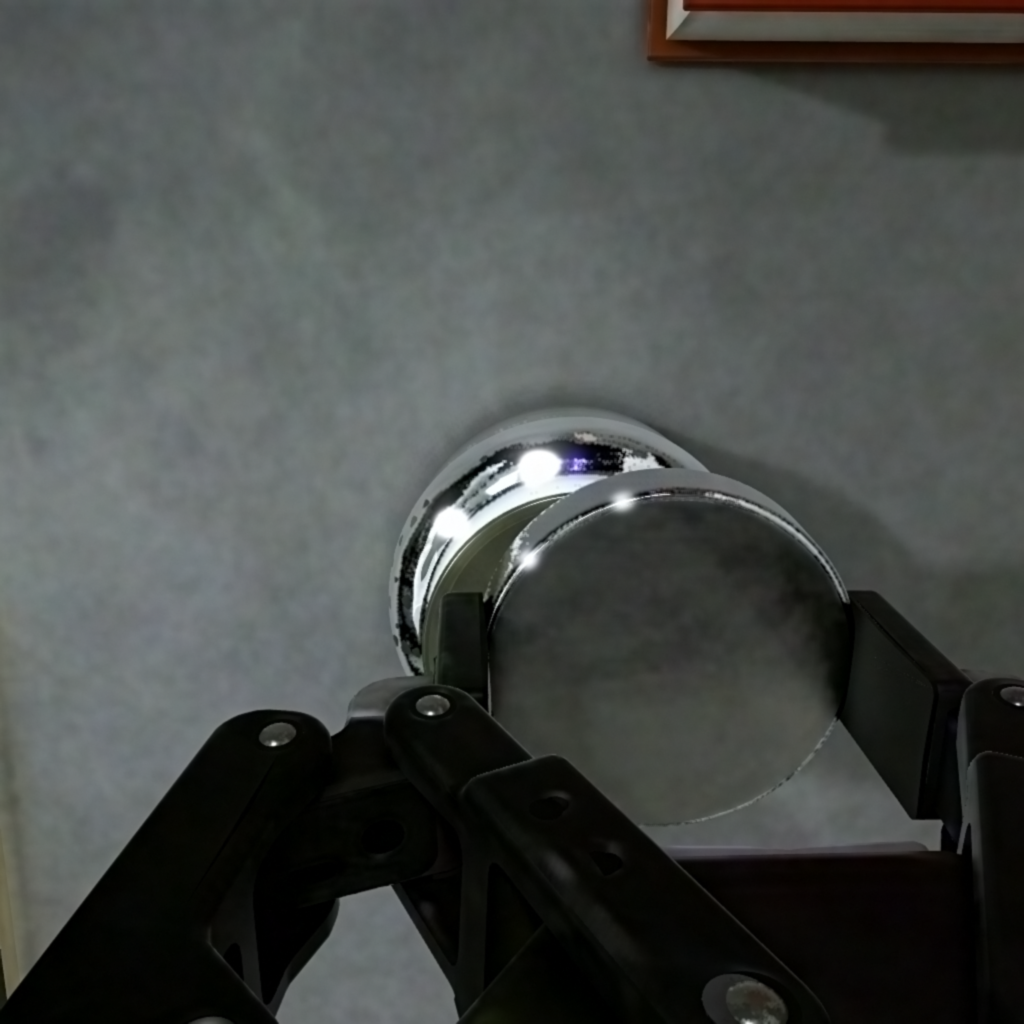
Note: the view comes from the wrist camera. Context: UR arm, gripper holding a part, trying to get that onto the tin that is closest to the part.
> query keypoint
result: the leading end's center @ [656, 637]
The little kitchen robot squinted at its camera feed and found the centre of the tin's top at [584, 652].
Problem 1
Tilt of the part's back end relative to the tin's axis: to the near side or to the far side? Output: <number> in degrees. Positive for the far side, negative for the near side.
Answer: 6
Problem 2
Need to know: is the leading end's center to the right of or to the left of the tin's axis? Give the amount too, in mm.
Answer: 13.2 mm right
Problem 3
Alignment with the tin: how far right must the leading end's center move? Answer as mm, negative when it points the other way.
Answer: -13.2
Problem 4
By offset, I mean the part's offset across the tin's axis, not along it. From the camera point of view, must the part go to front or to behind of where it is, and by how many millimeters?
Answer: To behind, 1.1 mm
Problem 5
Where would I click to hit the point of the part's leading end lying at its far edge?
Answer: [698, 781]
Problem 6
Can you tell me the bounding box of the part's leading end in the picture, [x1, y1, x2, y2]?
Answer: [478, 467, 833, 787]
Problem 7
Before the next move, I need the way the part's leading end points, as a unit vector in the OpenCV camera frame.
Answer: [-0.03, -0.33, 0.94]
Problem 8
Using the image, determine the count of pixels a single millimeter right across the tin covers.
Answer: 5.4
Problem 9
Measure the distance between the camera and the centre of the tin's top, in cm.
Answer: 17.8 cm
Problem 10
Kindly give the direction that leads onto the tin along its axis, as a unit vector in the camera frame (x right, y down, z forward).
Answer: [0.00, -0.23, 0.97]
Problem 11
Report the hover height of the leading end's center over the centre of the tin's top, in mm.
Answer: 6.0
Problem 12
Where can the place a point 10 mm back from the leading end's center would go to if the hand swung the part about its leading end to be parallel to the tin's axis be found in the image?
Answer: [665, 659]
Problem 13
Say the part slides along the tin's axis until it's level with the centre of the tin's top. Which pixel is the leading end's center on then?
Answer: [651, 626]
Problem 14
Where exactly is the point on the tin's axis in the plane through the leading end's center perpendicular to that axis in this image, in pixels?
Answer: [586, 664]
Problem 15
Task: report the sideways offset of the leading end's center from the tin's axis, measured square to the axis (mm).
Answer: 13.3
